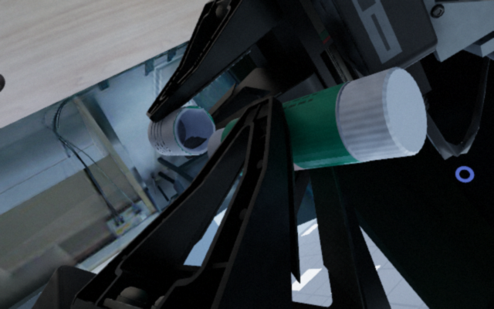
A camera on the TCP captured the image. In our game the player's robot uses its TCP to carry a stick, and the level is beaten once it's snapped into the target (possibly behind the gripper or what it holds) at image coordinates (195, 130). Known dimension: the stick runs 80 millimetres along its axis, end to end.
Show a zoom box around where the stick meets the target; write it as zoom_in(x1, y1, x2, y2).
zoom_in(150, 0, 380, 230)
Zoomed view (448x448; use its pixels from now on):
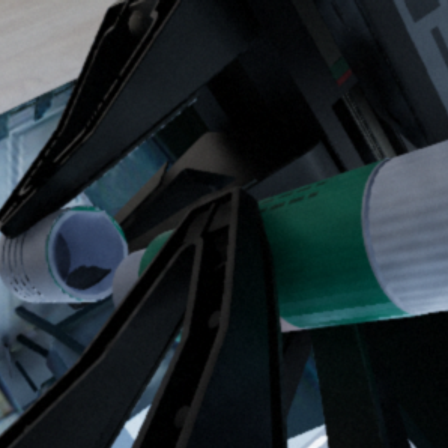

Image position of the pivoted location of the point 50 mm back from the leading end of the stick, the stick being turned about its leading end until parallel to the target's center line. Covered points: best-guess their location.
[330, 290]

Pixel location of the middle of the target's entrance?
[89, 253]

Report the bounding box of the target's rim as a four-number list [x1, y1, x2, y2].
[52, 211, 123, 295]

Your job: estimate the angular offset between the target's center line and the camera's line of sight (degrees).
33 degrees

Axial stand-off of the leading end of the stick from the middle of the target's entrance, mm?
26 mm

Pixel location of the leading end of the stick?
[149, 294]

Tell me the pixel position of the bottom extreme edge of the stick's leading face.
[155, 338]

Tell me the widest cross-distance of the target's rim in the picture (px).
84 px

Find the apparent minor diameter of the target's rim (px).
71 px

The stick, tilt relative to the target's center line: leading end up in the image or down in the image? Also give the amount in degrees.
Down, 7 degrees

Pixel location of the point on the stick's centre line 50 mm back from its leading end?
[326, 254]

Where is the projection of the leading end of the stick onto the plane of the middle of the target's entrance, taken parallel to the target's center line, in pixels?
[87, 295]

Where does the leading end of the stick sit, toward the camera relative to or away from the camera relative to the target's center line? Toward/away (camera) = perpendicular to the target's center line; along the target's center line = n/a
Toward

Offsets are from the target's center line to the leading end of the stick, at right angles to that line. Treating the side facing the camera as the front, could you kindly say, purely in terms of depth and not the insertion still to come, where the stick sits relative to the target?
In front of it

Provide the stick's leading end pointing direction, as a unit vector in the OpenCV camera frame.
[-0.64, 0.13, 0.76]
